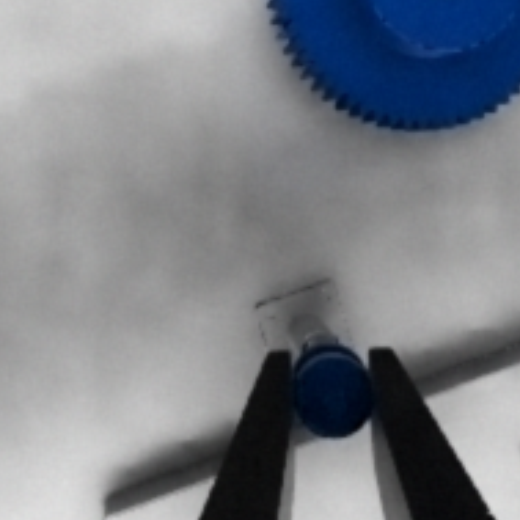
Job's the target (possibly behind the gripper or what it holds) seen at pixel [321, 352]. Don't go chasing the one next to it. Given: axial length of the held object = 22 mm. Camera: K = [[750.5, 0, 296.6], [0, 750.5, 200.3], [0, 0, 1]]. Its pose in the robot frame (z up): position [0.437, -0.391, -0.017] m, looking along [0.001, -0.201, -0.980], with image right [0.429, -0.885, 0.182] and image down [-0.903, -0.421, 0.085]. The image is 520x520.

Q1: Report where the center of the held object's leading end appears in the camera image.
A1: [328, 381]
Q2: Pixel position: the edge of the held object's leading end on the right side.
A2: [367, 380]
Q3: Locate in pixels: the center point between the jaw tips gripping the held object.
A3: [323, 365]
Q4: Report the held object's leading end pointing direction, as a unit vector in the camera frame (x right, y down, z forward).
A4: [-0.02, 0.06, 1.00]
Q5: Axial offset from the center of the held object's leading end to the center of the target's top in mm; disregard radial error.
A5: 4.1 mm
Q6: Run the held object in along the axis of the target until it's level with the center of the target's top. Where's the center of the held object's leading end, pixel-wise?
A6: [324, 375]
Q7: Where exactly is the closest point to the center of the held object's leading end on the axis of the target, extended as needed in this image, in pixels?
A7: [325, 358]
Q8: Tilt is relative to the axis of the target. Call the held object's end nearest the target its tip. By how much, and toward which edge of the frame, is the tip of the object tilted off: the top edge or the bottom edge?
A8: 8° toward the bottom edge
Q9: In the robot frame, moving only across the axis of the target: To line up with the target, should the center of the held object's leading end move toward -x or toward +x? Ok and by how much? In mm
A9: +x, 3.8 mm
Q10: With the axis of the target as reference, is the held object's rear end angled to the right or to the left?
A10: Left
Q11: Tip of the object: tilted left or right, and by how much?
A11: Right by 9°
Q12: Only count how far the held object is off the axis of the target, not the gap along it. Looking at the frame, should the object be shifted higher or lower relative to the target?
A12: Higher
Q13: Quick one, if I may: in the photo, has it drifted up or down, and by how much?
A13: Down, 4.5 mm
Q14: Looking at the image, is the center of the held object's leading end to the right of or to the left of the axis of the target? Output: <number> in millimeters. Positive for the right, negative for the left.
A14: 0.6
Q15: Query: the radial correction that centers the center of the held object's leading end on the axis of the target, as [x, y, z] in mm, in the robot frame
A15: [3.8, 2.5, 0.0]
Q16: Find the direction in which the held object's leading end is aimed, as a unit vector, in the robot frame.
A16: [-0.06, -0.21, -0.98]
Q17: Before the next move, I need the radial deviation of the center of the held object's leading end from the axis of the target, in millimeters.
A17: 4.6 mm
